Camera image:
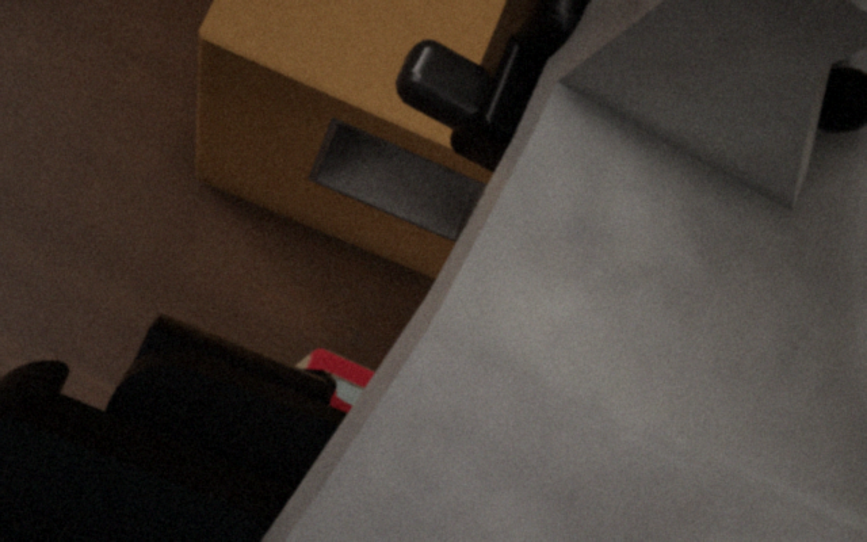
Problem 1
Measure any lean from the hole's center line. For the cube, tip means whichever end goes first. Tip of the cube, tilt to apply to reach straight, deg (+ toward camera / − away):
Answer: 8°
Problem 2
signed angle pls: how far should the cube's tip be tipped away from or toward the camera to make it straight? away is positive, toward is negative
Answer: -8°
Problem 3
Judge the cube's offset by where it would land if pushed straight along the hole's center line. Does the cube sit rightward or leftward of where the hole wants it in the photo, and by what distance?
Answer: Rightward, 6.8 mm
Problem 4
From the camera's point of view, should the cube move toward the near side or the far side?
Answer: Toward the near side.
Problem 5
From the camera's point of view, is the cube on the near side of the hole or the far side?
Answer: The far side.
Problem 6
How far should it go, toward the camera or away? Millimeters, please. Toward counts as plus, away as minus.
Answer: +19.0 mm
